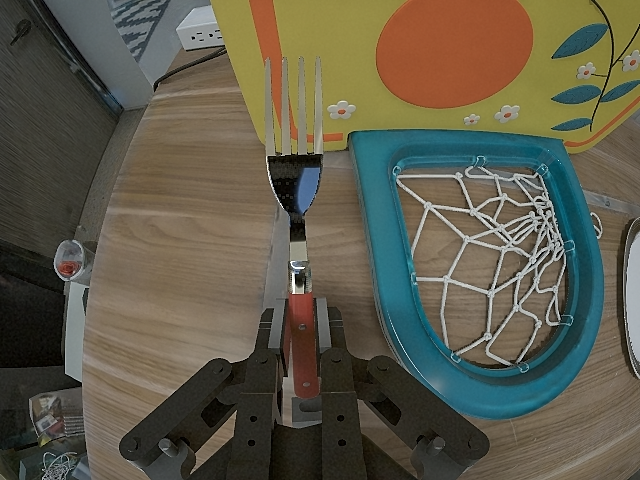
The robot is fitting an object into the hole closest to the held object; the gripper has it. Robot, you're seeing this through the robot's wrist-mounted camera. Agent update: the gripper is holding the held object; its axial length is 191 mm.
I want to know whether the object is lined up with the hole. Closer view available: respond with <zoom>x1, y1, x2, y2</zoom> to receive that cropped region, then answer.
<zoom>250, 320, 380, 450</zoom>
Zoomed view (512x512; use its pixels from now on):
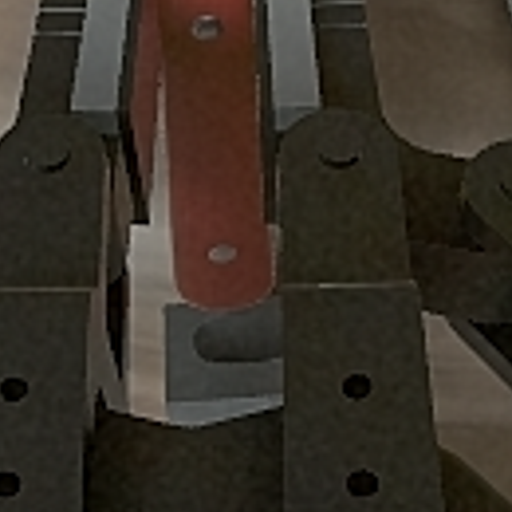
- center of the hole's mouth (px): (245,338)
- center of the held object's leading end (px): (225,297)
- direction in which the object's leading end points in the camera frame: [0.01, 0.93, 0.37]
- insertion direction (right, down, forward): [0.04, 0.95, 0.30]
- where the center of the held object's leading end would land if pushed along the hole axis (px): (228,321)
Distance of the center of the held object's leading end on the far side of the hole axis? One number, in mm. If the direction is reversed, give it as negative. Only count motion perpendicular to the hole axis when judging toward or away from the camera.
4.4
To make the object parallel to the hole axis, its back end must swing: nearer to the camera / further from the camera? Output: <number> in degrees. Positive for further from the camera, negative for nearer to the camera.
4.6
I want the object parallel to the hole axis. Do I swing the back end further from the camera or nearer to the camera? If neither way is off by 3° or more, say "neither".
further
